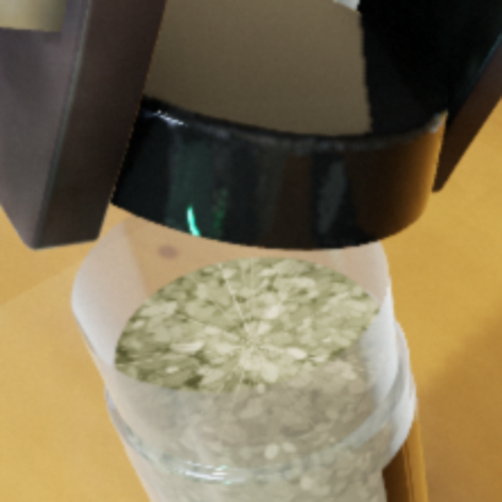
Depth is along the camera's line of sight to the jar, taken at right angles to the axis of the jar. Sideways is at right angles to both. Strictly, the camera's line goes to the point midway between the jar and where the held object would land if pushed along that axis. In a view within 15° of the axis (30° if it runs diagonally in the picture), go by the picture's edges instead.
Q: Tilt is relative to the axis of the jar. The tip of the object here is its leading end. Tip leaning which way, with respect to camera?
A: Toward the camera.
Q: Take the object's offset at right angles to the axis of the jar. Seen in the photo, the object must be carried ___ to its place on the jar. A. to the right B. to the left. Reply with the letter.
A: B
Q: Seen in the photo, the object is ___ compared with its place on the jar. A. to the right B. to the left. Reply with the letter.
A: A
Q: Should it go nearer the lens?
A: Yes
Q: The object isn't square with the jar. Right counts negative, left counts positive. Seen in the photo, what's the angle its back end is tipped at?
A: -17°
